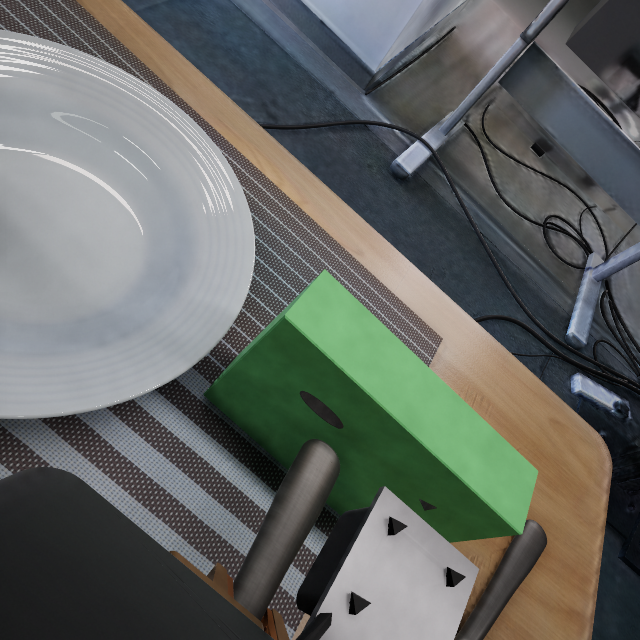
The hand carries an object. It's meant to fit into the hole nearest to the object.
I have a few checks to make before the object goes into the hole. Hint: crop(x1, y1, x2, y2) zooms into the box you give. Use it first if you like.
crop(180, 350, 460, 630)
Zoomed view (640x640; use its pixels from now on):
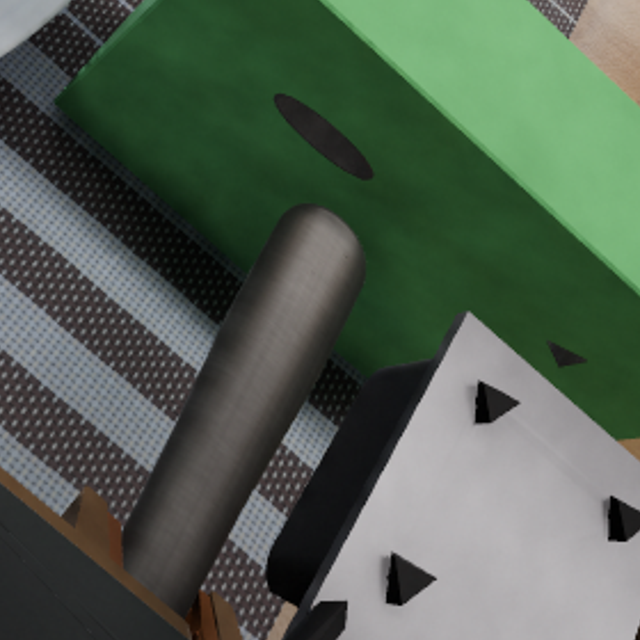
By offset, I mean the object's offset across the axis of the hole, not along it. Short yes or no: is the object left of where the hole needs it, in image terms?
No
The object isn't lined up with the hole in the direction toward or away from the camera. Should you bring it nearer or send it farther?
Nearer
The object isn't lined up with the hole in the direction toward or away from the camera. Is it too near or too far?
Too far
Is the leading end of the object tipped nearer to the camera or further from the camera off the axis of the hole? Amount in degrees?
Further, 10 degrees
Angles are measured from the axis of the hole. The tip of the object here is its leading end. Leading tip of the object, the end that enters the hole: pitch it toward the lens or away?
Toward the lens
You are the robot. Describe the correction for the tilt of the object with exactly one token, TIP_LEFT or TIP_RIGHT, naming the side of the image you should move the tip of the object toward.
TIP_RIGHT
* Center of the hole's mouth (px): (323, 137)
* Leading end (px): (339, 219)
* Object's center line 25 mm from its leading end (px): (283, 324)
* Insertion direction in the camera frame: [0.48, -0.61, 0.64]
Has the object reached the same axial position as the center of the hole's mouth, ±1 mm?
No
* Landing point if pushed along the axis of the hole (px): (366, 175)
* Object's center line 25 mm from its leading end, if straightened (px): (270, 331)
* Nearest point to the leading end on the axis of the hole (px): (294, 180)
